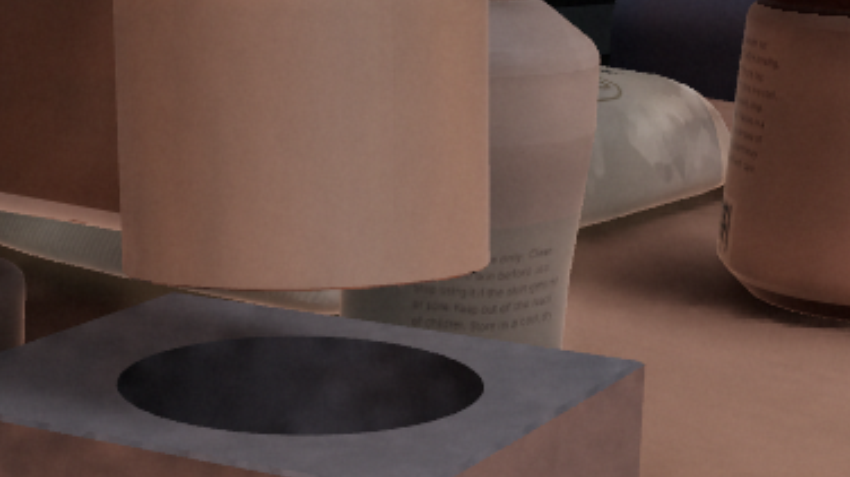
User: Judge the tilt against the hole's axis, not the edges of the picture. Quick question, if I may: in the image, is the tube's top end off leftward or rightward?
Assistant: It is off 1.6° leftward.
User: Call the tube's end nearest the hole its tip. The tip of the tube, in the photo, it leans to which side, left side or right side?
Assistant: right
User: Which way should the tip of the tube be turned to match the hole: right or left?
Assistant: Left
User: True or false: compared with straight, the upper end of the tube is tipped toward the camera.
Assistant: False
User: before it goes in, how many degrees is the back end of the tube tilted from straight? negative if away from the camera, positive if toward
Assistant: -5.4°
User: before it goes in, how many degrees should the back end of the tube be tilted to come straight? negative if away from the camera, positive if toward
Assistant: +5.4°
